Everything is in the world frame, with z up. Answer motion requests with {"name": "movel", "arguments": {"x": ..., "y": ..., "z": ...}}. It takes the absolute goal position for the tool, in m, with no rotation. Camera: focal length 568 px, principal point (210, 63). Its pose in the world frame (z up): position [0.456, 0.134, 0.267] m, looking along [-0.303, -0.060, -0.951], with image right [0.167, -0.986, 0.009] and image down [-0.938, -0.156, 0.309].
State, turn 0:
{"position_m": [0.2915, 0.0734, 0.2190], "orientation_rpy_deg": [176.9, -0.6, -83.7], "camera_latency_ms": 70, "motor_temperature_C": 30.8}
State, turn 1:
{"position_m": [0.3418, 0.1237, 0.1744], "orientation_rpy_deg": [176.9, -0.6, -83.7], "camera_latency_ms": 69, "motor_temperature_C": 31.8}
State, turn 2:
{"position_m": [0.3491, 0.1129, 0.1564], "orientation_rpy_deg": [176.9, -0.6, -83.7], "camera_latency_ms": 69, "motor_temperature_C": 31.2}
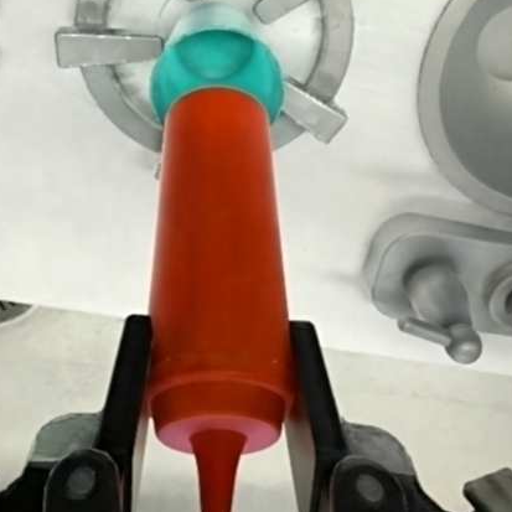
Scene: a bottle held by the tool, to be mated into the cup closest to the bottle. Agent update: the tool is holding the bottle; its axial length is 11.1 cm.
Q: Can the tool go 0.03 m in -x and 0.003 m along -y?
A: {"name": "movel", "arguments": {"x": 0.3191, "y": 0.1099, "z": 0.1564}}

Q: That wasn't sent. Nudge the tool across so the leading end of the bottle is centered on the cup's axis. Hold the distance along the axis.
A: {"name": "movel", "arguments": {"x": 0.3557, "y": 0.1138, "z": 0.1564}}

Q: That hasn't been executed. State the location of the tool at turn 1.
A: [0.3418, 0.1237, 0.1744]
